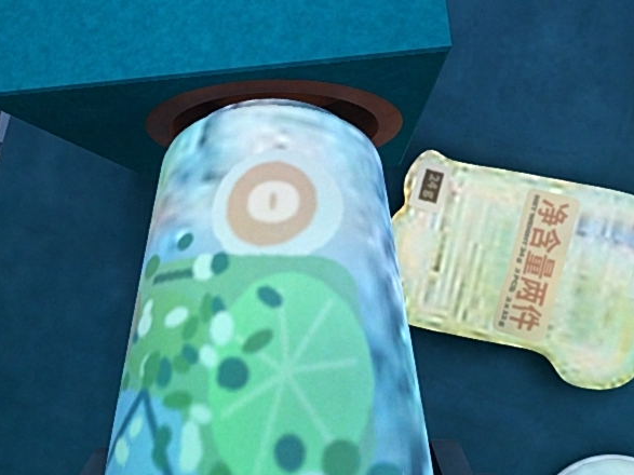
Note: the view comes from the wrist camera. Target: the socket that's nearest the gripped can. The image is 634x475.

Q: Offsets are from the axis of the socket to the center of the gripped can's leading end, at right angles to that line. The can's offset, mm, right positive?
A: -0.7 mm

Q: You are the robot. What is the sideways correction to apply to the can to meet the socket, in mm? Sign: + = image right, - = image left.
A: +0.7 mm

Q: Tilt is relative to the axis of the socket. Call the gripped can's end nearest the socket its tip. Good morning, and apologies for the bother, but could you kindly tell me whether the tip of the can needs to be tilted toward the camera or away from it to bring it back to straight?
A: Toward

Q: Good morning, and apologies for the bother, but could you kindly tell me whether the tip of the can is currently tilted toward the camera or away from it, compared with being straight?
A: Away

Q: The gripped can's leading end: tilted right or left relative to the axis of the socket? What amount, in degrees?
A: 1° right

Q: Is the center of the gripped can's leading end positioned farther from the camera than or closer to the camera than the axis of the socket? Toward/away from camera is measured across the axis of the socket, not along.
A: Closer

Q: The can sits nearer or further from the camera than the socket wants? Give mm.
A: Nearer, 11.5 mm.

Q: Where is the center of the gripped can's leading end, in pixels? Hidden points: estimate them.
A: x=273, y=153

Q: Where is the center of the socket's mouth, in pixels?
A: x=275, y=135

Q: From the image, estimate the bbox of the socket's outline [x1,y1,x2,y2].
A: [170, 92, 379, 162]

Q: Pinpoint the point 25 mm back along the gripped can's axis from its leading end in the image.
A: x=272, y=241

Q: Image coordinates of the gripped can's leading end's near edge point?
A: x=272, y=95

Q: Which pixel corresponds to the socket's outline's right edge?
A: x=376, y=133

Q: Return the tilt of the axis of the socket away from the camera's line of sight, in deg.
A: 71

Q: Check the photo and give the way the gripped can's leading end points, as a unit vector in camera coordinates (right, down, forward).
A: [-0.02, -0.84, 0.54]

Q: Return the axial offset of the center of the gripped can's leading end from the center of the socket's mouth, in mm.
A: 9.1

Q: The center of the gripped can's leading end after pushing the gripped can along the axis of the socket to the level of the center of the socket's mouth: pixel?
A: x=272, y=121

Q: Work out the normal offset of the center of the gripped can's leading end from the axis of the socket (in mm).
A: 11.5

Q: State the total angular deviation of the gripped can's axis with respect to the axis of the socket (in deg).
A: 19
